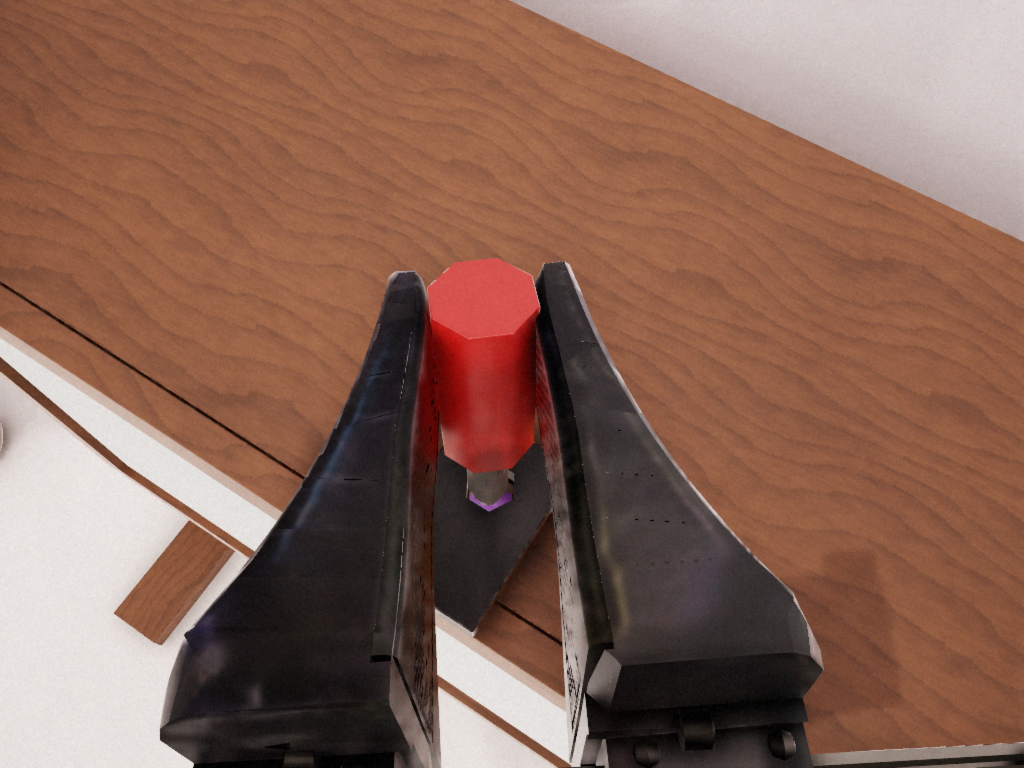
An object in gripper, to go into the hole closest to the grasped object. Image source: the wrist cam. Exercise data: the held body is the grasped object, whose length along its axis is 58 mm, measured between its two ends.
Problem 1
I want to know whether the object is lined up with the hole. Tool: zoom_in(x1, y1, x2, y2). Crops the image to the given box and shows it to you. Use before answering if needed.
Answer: zoom_in(410, 400, 580, 570)
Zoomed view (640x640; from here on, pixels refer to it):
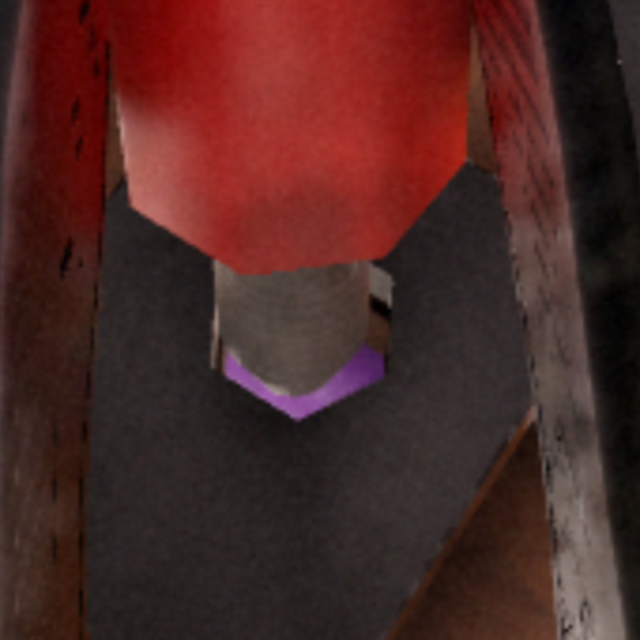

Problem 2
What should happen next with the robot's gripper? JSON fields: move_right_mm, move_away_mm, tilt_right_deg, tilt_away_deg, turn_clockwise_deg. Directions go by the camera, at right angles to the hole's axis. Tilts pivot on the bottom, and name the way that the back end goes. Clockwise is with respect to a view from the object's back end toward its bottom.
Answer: {"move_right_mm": 0.4, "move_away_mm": 3.1, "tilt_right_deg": 0, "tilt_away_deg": -13, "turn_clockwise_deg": 0}
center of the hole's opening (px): (302, 321)
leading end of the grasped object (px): (294, 365)
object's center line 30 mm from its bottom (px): (286, 32)
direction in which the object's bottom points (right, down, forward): [-0.01, 0.62, 0.79]
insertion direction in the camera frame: [-0.02, 0.42, 0.91]
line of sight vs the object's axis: 31°
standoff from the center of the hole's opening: 2.0 mm
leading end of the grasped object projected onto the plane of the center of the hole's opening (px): (294, 376)
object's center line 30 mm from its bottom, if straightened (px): (291, 166)
